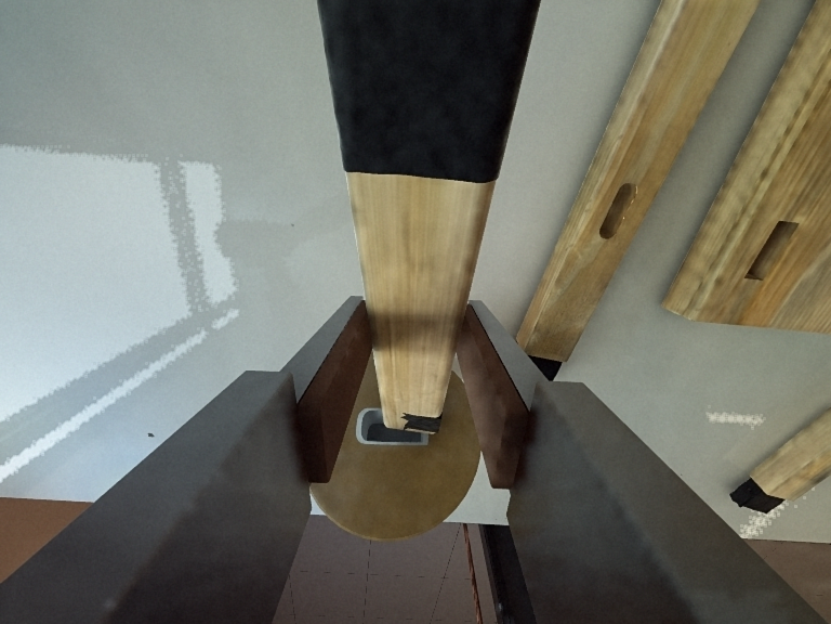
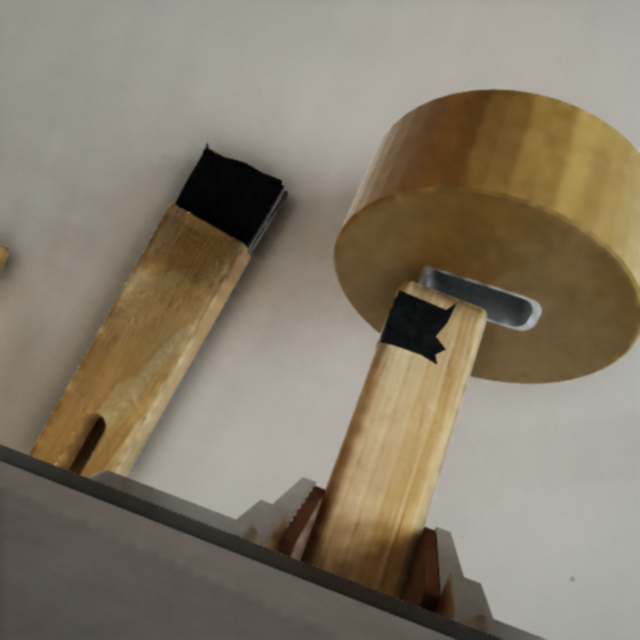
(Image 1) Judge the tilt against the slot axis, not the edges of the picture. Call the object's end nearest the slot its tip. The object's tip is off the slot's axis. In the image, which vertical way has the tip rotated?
Down
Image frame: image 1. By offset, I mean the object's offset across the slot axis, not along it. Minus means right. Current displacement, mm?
-9.0 mm
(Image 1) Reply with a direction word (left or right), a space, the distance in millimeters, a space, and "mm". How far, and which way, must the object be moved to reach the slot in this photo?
left 9.0 mm
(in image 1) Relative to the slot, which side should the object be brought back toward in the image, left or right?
Left
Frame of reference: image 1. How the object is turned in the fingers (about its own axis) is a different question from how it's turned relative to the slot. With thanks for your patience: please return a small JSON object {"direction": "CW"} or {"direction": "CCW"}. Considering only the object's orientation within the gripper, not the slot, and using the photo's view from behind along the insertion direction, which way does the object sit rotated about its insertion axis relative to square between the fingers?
{"direction": "CW"}
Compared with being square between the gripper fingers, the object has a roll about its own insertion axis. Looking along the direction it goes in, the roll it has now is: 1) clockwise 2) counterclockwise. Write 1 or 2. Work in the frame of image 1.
1
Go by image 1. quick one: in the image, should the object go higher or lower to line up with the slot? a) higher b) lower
b
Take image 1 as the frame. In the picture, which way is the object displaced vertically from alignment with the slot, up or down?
Up
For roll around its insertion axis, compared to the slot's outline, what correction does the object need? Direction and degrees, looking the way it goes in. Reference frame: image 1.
Counterclockwise 7°
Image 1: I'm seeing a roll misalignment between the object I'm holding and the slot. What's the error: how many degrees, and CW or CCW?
7° CW
